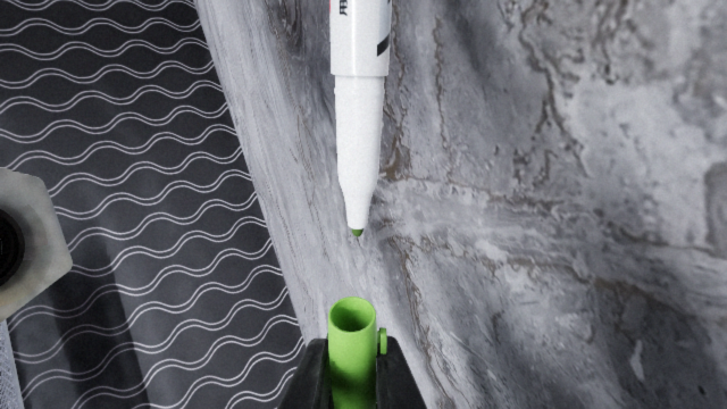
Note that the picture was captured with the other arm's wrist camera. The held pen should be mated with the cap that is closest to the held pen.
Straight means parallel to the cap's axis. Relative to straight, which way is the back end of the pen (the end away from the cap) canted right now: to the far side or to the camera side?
Far side

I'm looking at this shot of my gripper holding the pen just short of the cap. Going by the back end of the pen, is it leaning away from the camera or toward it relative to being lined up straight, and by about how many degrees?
Away from the camera, 8°

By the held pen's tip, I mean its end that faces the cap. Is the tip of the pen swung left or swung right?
It's swung left.

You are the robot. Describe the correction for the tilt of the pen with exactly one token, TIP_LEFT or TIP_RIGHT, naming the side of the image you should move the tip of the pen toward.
TIP_RIGHT

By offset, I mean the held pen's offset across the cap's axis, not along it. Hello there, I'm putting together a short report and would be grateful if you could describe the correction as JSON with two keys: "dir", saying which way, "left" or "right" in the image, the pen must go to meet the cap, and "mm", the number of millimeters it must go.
{"dir": "left", "mm": 1.6}

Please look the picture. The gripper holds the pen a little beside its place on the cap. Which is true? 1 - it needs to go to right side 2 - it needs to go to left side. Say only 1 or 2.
2

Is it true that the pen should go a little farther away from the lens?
No

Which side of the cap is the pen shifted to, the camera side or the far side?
The far side, 4.6 mm.

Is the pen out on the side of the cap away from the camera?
Yes
